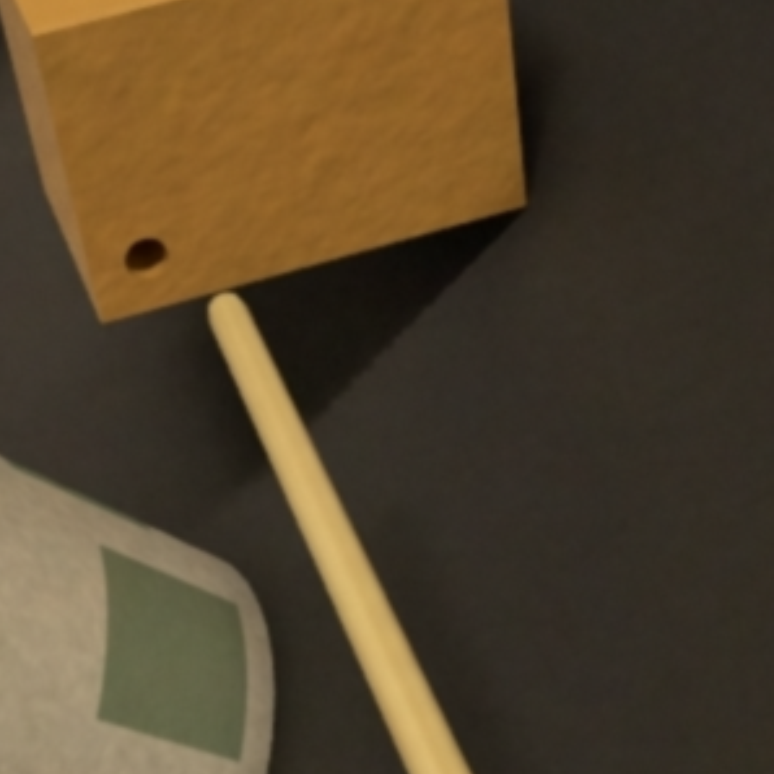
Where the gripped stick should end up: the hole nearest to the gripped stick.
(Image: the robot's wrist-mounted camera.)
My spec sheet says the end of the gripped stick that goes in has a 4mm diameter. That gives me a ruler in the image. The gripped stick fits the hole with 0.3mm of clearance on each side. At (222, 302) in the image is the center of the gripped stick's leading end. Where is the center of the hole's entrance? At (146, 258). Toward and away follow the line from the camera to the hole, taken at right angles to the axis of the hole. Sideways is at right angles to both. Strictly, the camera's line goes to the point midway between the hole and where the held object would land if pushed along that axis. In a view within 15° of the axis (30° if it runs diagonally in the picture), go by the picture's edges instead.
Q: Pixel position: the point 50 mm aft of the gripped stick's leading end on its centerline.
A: (405, 698)
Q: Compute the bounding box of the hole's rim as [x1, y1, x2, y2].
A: [124, 238, 168, 278]
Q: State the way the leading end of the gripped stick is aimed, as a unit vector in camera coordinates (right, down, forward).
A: [-0.33, -0.72, 0.62]
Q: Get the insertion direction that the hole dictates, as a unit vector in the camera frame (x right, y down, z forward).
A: [-0.30, -0.60, 0.74]
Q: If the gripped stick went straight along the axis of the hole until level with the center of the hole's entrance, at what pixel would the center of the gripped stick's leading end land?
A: (154, 169)
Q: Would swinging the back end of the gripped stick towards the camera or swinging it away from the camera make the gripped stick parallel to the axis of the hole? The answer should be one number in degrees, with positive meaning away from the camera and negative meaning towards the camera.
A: -10
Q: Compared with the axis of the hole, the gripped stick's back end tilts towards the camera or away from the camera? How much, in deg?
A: away, 10 degrees
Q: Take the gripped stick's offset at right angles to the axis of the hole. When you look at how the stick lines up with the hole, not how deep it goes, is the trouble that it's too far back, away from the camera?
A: No
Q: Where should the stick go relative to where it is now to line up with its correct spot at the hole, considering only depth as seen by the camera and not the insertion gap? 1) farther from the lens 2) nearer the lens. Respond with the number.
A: 1
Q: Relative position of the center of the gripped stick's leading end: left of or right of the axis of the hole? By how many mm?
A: right, 4.8 mm
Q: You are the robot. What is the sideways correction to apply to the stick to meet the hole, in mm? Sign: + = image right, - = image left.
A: -4.8 mm
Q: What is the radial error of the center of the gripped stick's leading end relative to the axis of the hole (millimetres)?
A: 10.1 mm
